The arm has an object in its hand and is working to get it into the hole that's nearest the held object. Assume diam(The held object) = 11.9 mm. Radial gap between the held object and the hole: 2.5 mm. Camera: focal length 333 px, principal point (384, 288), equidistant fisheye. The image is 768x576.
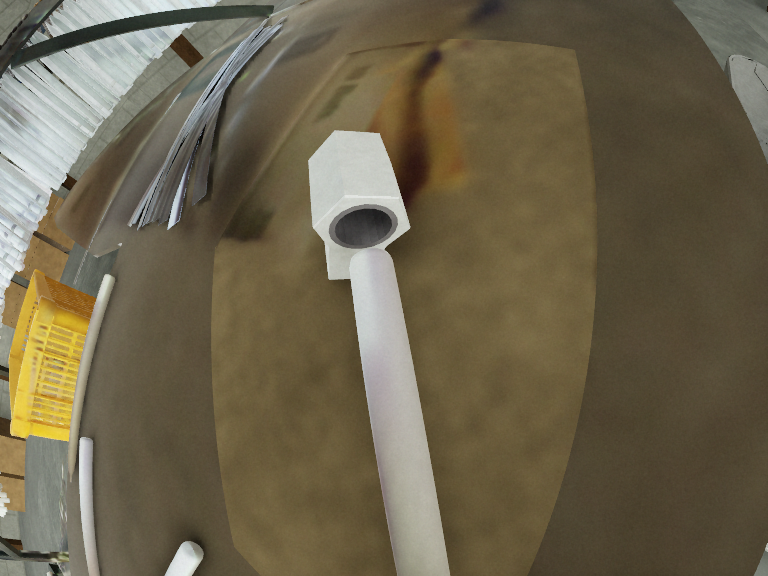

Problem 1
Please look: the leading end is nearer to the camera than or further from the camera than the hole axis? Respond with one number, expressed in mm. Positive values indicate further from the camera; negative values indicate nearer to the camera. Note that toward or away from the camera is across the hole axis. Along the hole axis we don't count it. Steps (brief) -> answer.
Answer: Leading end at (370, 258), hole at (363, 228)
Gap along the axis ≈ 11.1 mm
Pushed straight in, it lands at (364, 226)
Its miss has a component of 1.3 px nearer to the camera
Scale that way ≈ 2.11 px/mm
Offset = 1.3 / 2.11 = 0.6 mm
Answer: -0.6
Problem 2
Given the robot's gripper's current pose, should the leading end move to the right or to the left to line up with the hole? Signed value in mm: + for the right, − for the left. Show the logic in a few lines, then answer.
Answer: Leading end at (370, 258), hole at (363, 228)
Gap along the axis ≈ 11.1 mm
Pushed straight in, it lands at (364, 226)
Its miss has a component of 0.7 px to the right
Scale that way ≈ 3.44 px/mm
Offset = 0.7 / 3.44 = 0.2 mm
Answer: -0.2
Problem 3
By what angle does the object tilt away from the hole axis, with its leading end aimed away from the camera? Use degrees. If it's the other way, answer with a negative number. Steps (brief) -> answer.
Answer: If it were straight, the object would be seen about 57° from end-on
It's seen about 55° from end-on
Its back end leans 57 - 55 = 2° nearer to the camera, so its leading end points further from the camera
Answer: +2
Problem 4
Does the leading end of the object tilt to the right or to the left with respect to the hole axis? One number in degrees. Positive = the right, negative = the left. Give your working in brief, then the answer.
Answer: Leading end at (370, 258)
50 mm back along its center line: (401, 449)
If it were straight, that would be at (408, 448)
The difference has a component of 6.4 px to the left
At about 4.6 px/mm, that's 6.4 / 4.6 = 1.4 mm
Its back end leans asin(1.4 / 50) = 2° that way, so its leading end points to the right
Answer: +2
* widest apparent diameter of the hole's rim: 58 px
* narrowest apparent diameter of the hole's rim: 36 px
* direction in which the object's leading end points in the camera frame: [-0.15, -0.86, 0.50]
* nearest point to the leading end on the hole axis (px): (369, 259)
